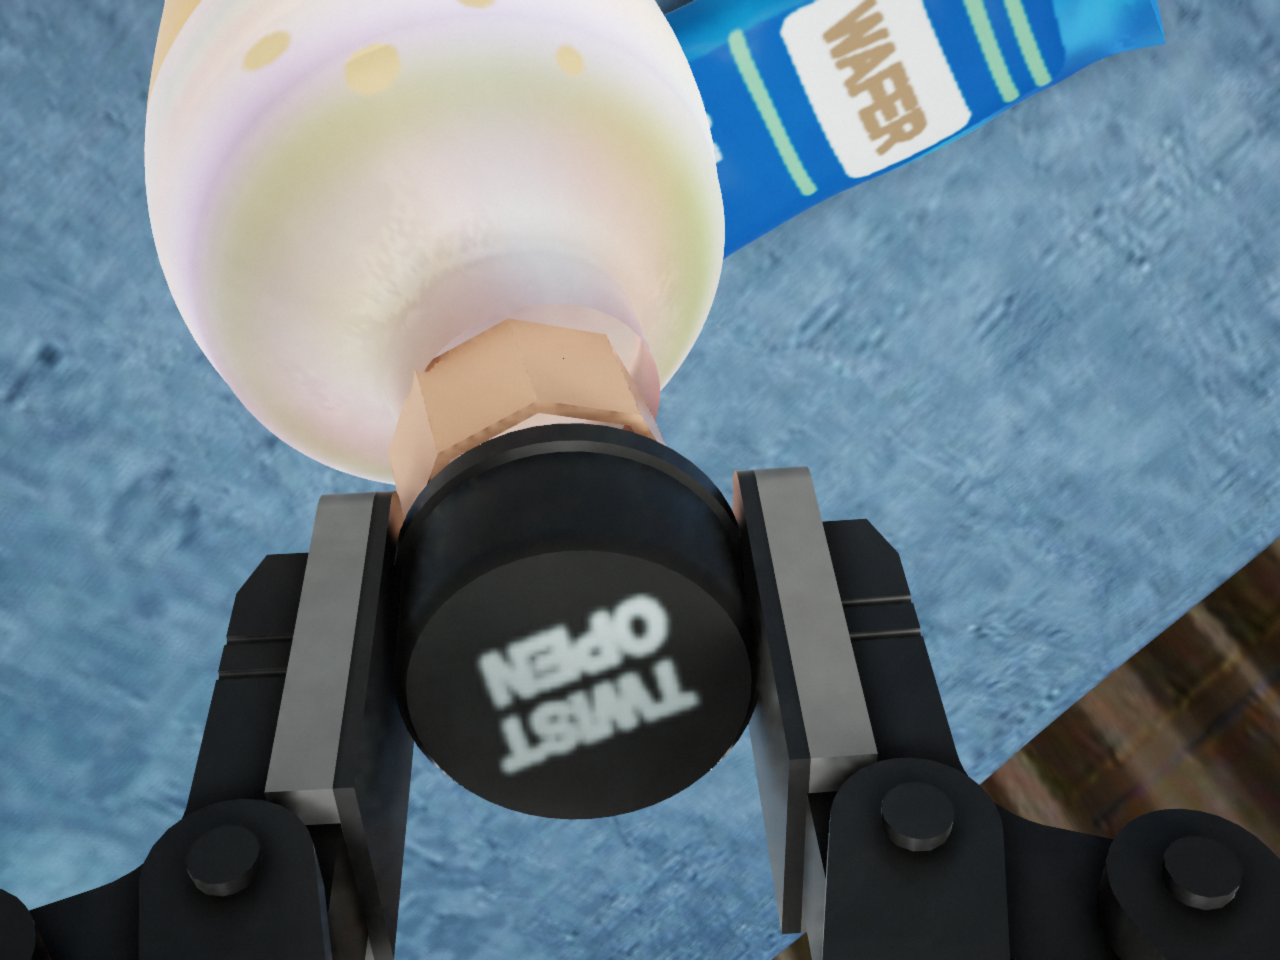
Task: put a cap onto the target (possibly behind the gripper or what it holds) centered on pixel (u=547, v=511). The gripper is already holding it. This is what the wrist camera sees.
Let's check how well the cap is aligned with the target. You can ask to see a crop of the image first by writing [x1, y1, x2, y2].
[330, 230, 870, 770]
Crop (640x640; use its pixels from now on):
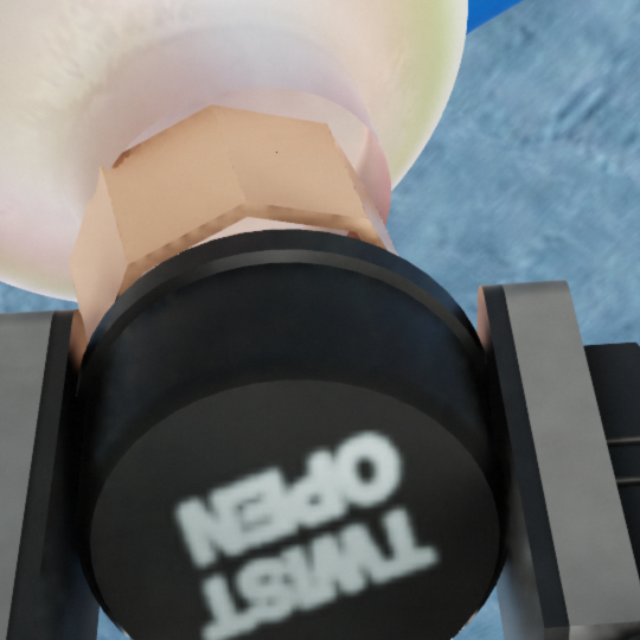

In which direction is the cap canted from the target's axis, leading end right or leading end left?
right

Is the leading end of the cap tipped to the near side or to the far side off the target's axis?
far side

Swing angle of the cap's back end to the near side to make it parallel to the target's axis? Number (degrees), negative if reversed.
-11
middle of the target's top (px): (258, 333)
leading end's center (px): (285, 409)
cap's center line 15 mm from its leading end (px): (289, 529)
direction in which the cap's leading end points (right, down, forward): [-0.05, -0.52, 0.85]
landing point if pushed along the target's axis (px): (260, 333)
